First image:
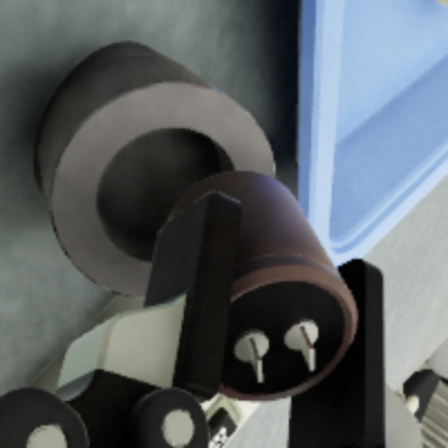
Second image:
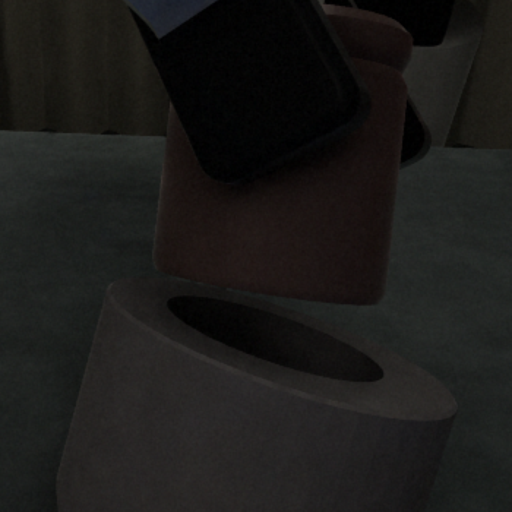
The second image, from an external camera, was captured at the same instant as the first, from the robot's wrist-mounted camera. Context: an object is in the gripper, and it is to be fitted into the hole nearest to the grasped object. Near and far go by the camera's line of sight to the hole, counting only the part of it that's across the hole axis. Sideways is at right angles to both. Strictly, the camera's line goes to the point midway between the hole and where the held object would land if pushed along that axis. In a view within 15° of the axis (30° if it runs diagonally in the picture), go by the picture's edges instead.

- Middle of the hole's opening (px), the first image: [170, 197]
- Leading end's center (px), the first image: [232, 230]
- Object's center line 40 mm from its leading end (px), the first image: [278, 346]
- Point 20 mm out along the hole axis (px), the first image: [193, 231]
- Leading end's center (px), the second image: [262, 283]
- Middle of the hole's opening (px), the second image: [270, 334]
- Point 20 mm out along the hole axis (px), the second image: [304, 218]
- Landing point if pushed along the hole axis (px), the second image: [244, 346]
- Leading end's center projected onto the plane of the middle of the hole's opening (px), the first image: [219, 214]
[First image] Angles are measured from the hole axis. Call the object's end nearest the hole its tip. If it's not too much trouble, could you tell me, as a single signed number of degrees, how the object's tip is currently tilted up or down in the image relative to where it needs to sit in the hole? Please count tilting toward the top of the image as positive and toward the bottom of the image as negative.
+8°
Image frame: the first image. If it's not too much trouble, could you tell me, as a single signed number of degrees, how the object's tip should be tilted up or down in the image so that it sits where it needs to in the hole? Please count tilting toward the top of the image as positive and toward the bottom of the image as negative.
-8°
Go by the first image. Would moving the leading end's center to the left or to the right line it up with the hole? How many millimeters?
Left, 12.2 mm
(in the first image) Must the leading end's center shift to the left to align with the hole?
Yes
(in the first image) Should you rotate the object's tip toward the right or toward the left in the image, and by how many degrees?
Toward the left, 7°
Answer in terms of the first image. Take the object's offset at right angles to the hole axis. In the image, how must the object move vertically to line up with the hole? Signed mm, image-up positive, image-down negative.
+6.3 mm
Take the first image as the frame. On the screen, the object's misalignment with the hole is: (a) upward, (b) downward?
(b) downward
